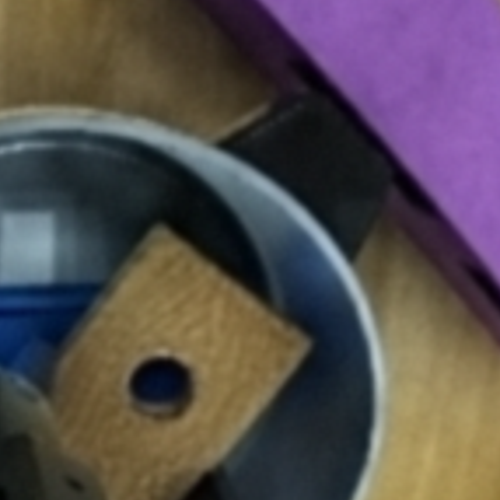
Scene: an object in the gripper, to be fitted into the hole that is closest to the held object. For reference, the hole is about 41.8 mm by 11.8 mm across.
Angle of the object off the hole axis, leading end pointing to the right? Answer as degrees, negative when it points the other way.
-7
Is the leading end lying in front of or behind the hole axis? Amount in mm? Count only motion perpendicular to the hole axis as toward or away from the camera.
Hard to tell from this view: probably between 11.0 mm in front and 3.0 mm behind. I'd look again from closer, or from another side.
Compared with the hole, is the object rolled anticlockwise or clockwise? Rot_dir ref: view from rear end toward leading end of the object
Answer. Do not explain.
anticlockwise
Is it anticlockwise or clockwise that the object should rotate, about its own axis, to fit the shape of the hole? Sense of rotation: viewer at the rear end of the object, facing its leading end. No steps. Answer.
clockwise
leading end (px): (237, 281)
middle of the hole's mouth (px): (367, 142)
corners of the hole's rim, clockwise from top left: (295, 71), (316, 73), (435, 211), (409, 201)
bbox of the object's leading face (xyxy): [158, 219, 317, 341]
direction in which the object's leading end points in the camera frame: [0.61, -0.79, 0.06]
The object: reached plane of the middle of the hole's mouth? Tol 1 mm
no
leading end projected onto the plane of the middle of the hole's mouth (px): (371, 139)
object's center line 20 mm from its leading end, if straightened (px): (169, 349)
